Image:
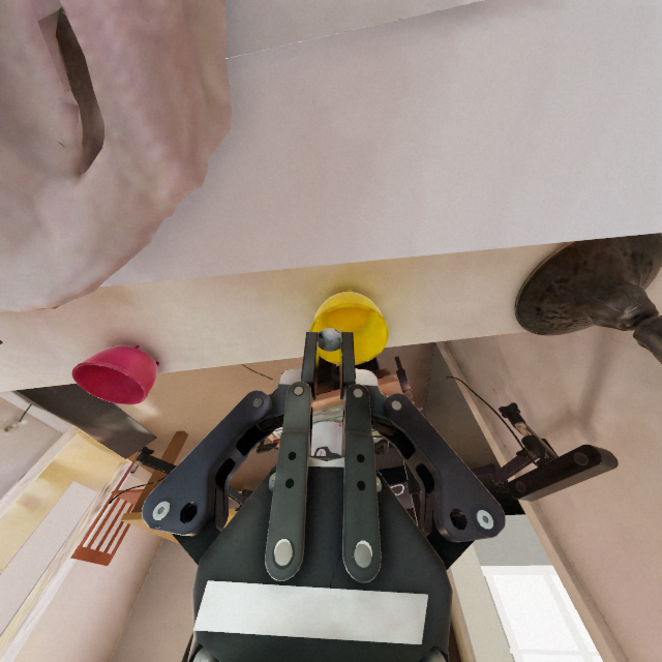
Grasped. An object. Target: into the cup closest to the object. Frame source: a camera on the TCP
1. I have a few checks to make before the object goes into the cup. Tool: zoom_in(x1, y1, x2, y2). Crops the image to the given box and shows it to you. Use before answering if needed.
zoom_in(230, 190, 430, 390)
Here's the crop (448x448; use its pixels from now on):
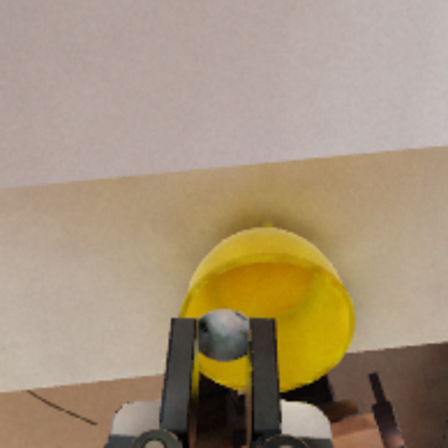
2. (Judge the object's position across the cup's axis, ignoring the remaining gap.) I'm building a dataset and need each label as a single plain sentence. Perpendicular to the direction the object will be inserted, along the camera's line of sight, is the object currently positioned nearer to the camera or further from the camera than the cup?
It is positioned nearer to the camera.
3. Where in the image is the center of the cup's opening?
(266, 331)
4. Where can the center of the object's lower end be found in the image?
(224, 328)
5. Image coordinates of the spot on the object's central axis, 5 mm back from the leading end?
(224, 340)
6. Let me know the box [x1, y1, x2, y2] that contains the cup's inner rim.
[184, 262, 349, 388]
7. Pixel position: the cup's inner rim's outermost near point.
(266, 262)
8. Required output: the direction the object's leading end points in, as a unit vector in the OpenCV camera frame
[0.02, -0.67, 0.74]
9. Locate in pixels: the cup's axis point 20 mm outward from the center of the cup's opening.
(269, 374)
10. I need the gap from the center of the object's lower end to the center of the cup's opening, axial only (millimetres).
12.0
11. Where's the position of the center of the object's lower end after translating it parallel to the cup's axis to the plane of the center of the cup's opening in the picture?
(225, 304)
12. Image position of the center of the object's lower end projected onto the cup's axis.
(267, 356)
